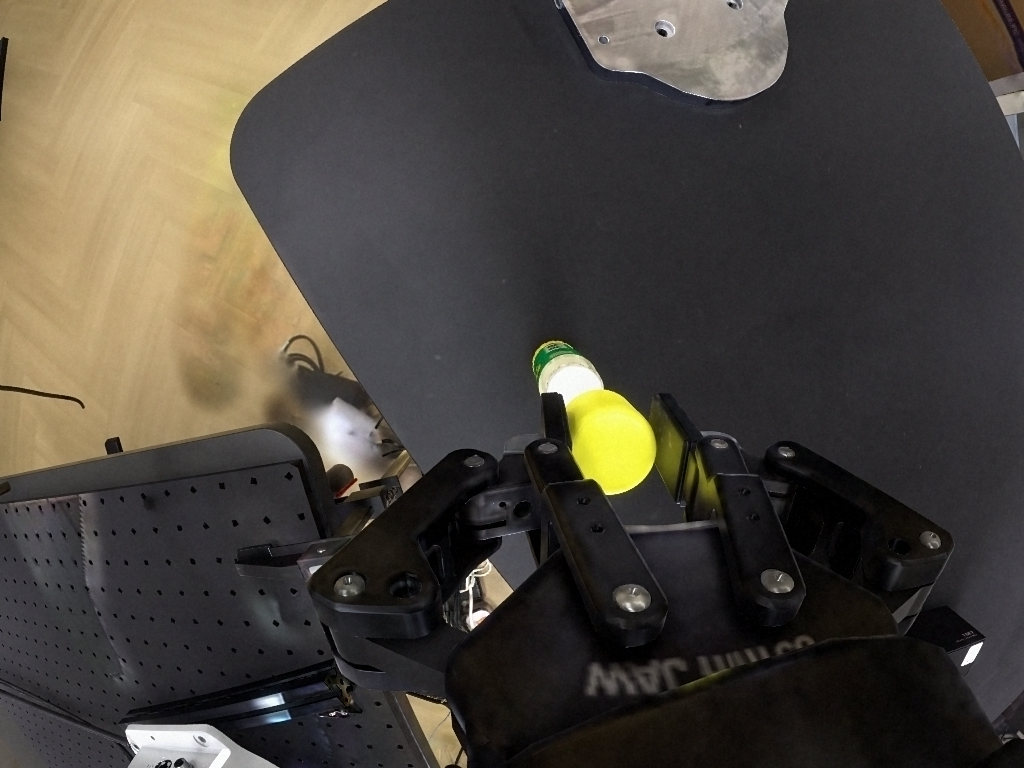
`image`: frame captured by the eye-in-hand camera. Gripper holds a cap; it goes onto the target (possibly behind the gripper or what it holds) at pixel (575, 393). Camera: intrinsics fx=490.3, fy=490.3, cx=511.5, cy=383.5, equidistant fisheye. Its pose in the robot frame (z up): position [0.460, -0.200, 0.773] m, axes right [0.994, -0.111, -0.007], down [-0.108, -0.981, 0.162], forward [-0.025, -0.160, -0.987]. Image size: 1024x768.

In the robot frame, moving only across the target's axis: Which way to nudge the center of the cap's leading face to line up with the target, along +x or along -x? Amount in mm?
-x, 4 mm
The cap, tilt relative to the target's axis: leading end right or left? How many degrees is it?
0 degrees
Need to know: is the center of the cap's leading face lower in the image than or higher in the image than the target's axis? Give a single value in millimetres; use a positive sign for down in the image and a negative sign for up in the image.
8
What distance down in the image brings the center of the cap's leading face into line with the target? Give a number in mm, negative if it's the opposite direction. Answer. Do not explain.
-8
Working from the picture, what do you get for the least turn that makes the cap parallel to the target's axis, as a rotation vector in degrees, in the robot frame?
[-1, 0, 0]
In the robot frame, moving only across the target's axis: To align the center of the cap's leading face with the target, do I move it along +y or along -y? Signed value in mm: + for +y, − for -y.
9
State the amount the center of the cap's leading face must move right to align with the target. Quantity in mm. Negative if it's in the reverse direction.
-5
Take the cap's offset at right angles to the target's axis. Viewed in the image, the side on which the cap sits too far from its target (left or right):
Right
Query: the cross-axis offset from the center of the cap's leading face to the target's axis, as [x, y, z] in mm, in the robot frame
[-4.3, 8.6, 0.0]
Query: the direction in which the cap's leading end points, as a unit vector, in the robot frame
[0.00, 0.01, -1.00]
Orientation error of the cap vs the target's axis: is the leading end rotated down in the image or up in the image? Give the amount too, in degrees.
up, 1 degree
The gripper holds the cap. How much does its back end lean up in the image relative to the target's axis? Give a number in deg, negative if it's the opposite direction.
-1
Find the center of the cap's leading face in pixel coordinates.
(598,429)
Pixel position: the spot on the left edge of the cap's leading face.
(557,429)
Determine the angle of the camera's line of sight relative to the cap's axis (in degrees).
18 degrees
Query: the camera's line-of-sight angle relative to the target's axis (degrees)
13 degrees
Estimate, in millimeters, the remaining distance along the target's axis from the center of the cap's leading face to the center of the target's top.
Unclear from nearly end-on: roughly 17 to 39 mm. A look from the side would settle it.
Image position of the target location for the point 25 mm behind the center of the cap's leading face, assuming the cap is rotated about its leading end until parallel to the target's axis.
(610,448)
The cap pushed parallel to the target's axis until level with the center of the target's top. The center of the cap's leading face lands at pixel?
(586,411)
